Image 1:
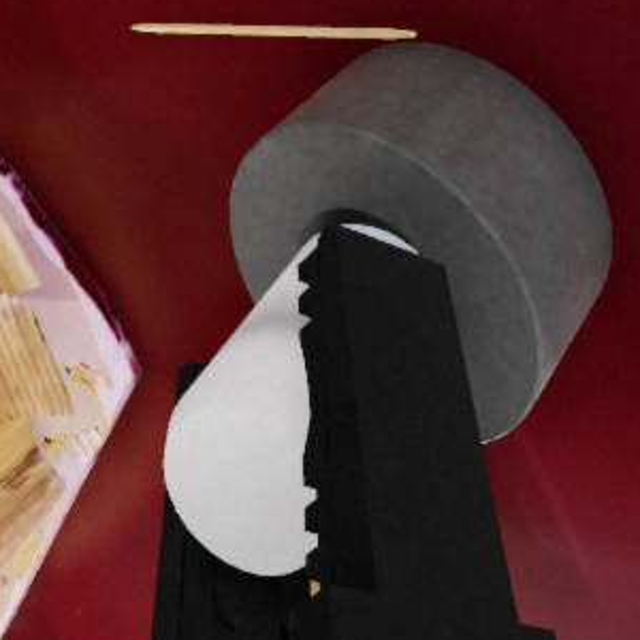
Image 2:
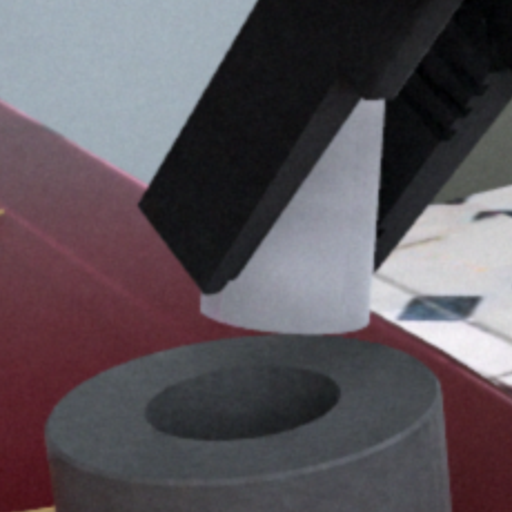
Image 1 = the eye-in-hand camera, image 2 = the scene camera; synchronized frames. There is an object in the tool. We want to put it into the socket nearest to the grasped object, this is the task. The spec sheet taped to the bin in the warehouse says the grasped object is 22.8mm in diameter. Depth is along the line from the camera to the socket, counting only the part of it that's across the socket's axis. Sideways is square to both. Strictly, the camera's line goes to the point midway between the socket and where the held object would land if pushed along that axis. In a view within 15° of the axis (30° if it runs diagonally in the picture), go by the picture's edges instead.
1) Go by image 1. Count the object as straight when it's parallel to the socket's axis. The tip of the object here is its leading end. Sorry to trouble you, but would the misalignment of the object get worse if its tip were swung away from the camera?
Yes
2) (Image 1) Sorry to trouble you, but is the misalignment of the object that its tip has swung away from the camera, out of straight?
Yes
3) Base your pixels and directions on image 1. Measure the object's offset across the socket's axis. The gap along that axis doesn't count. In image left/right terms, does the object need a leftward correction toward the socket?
Yes
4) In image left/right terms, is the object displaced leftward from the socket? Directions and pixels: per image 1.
No
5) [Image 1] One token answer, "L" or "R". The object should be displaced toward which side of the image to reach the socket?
L
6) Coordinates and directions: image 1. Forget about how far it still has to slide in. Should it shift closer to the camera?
No
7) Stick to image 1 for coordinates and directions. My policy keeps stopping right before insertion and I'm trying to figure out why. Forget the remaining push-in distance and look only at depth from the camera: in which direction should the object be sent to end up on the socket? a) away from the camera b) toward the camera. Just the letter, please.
a
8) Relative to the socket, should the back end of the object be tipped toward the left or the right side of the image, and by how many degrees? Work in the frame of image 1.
Toward the left side, 4 degrees
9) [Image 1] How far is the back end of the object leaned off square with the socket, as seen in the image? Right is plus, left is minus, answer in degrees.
4°
